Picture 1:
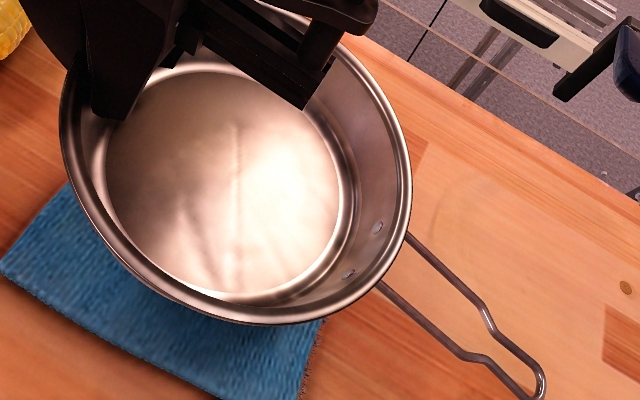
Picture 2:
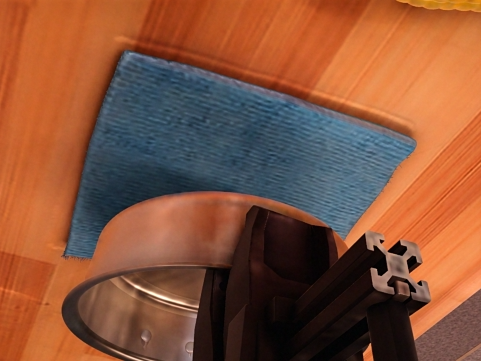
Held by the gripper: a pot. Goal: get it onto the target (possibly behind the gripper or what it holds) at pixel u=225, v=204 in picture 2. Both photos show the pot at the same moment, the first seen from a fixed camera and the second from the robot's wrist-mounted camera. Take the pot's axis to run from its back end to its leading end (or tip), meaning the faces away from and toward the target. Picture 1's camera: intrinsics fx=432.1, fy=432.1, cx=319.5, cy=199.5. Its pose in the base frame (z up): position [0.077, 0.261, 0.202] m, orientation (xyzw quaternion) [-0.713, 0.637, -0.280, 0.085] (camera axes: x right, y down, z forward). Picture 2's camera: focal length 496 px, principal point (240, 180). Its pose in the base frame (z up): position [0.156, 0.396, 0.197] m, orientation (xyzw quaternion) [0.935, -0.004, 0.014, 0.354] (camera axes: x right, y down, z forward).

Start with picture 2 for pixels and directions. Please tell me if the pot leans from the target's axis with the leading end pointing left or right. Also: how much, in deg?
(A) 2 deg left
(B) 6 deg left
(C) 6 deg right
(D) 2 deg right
C

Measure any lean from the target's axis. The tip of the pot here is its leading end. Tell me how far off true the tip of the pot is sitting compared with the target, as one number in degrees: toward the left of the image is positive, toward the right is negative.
-6°

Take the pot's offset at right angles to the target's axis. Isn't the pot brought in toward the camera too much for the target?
No

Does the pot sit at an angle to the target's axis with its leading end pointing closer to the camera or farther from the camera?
closer

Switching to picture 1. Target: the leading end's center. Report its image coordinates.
(236, 175)

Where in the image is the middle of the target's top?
(224, 212)

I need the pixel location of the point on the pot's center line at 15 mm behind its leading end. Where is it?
(251, 155)

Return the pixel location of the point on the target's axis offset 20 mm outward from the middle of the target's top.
(230, 185)

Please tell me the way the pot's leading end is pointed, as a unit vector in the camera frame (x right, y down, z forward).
[-0.47, 0.35, 0.81]

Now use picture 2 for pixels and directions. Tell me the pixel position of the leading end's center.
(225, 258)

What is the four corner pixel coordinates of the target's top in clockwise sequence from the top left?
(108, 43), (422, 142), (298, 304), (62, 256)

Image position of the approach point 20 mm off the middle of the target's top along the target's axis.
(226, 242)

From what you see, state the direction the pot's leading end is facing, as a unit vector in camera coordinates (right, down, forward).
[0.07, -0.79, 0.60]

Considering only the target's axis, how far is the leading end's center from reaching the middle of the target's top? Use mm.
26.9 mm

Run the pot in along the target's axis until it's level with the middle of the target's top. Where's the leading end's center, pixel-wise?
(225, 206)

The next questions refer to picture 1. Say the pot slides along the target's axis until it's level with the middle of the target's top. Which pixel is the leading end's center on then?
(226, 212)
